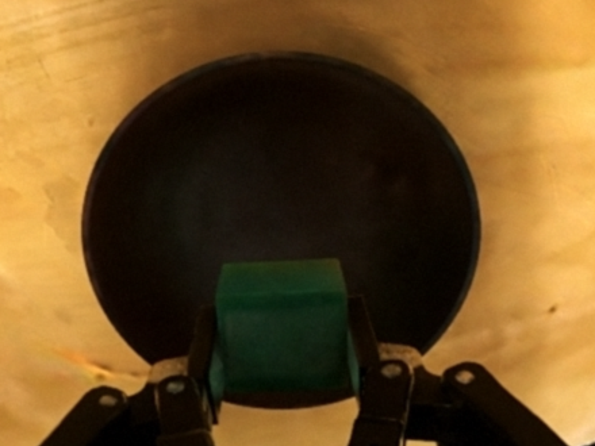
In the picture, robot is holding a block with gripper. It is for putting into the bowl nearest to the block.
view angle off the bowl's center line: 28.1 deg
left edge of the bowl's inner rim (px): (89, 252)
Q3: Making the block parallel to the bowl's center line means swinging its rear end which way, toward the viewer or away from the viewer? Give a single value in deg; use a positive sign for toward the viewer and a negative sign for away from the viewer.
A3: -6.4
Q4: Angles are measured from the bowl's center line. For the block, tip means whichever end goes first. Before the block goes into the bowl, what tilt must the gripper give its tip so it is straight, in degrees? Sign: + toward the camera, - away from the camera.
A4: +6.4°
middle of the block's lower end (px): (283, 308)
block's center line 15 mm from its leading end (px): (283, 328)
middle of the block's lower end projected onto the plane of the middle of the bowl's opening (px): (283, 261)
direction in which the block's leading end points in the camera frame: [-0.02, -0.10, 1.00]
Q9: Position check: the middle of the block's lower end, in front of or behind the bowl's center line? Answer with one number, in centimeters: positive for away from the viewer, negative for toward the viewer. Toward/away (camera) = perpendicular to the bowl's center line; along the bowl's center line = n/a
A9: 0.08
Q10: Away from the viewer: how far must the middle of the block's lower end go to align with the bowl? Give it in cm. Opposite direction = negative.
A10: -0.08
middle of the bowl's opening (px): (281, 259)
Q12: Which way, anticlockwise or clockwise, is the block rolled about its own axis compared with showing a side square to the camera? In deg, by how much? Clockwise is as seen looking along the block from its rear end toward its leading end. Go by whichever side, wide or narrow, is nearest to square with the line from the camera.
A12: 1.8 deg anticlockwise
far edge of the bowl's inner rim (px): (280, 405)
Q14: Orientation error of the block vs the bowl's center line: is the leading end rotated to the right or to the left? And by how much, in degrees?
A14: 0.6 deg left
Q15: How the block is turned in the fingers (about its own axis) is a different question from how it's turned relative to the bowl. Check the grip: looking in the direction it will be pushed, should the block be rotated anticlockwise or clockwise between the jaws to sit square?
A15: It should be rotated anticlockwise between the jaws.
